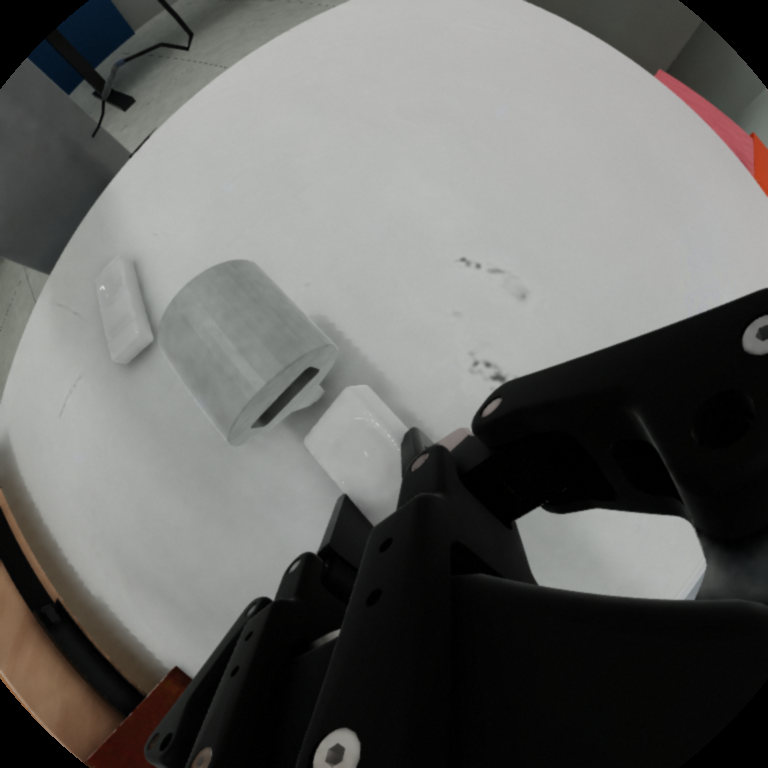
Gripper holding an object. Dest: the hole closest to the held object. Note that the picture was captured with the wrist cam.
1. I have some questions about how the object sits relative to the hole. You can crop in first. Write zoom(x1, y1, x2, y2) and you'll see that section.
zoom(220, 300, 440, 520)
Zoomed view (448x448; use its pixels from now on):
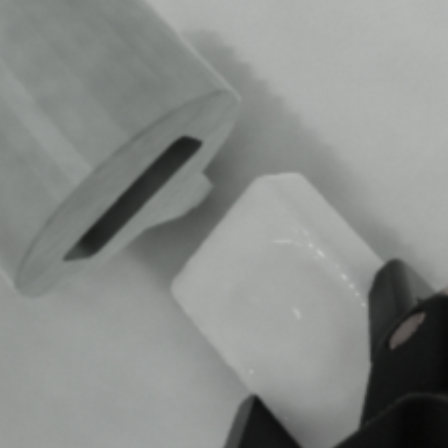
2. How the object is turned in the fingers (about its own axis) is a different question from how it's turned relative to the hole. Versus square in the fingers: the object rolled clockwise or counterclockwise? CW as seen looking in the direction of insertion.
Counterclockwise
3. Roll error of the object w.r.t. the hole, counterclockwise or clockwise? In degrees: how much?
19° counterclockwise
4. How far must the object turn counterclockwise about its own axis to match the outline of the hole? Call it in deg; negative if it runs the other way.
-19
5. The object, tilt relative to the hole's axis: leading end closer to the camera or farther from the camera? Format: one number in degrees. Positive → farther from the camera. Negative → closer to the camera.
12
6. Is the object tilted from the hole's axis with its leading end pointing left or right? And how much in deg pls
3° right
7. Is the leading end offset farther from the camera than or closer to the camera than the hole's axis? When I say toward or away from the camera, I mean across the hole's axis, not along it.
Farther
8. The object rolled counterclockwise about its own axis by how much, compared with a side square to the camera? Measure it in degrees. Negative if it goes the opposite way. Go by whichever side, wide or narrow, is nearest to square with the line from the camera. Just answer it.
29
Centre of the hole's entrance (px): [133, 200]
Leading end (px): [229, 227]
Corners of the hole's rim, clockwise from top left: [181, 133], [205, 142], [94, 257], [56, 263]
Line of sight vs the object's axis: 71°
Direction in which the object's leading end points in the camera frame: [-0.66, -0.70, 0.29]
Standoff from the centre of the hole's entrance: 0.014 m
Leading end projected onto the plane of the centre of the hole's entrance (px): [175, 169]
